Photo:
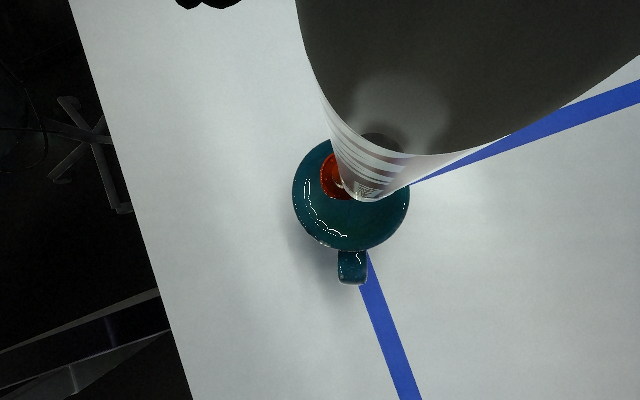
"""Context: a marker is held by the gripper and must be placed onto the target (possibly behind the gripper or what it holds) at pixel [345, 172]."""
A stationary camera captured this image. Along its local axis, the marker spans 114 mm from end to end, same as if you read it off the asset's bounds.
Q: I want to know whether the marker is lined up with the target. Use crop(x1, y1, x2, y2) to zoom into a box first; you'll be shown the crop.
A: crop(310, 100, 430, 220)
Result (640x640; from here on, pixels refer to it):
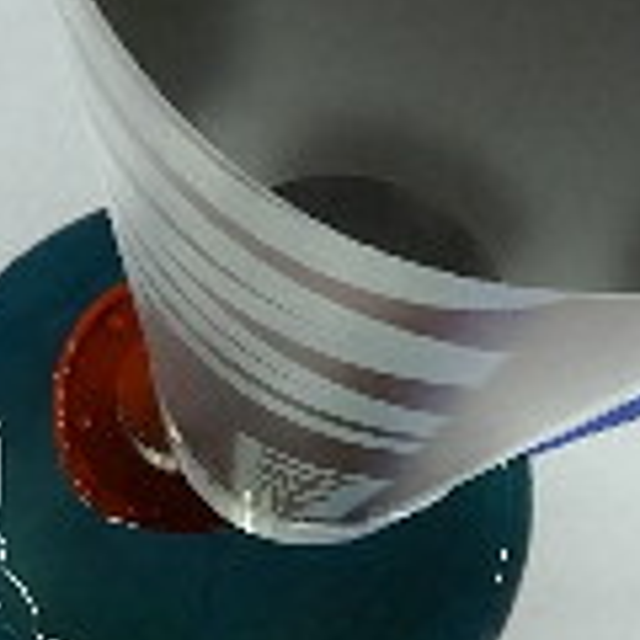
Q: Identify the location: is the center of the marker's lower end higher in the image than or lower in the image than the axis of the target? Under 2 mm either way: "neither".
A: neither
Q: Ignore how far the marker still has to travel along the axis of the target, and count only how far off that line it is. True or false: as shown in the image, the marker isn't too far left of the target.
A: True
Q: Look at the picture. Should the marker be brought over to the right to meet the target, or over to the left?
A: left
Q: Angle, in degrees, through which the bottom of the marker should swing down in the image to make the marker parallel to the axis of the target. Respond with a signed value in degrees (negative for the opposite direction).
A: -1
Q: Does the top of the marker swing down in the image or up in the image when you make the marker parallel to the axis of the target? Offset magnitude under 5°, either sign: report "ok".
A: ok
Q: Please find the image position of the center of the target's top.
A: [188, 386]
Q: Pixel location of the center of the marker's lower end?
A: [309, 399]
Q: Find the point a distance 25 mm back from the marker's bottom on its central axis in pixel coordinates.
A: [349, 310]
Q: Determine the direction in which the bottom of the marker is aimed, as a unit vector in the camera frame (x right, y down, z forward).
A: [0.12, 0.05, 0.99]
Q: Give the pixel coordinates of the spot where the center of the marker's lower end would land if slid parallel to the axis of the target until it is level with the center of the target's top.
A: [307, 403]
